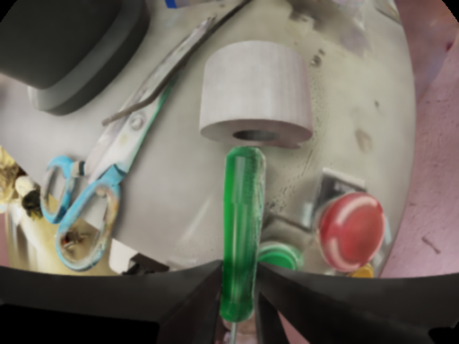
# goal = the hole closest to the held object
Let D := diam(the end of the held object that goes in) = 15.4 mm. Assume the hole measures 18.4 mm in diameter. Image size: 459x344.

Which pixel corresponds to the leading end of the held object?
(246, 147)
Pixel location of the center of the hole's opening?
(256, 136)
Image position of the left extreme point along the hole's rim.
(232, 135)
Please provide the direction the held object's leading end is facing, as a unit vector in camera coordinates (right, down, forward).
[0.05, -1.00, 0.03]
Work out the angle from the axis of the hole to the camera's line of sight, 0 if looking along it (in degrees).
77 deg
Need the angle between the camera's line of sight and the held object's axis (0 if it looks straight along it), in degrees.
80 deg
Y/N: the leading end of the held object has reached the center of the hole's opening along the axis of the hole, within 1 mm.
No
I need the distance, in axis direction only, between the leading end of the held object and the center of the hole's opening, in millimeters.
4.6 mm
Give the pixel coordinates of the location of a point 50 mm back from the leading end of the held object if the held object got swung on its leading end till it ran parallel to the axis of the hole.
(239, 272)
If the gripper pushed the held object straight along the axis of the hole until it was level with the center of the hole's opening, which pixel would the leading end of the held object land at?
(246, 135)
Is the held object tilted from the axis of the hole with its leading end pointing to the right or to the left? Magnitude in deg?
0 deg
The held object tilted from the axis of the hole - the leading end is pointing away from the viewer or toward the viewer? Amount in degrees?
0 deg
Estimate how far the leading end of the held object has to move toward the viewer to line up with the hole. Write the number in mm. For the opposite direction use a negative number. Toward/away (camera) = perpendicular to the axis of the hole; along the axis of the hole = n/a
-1.0
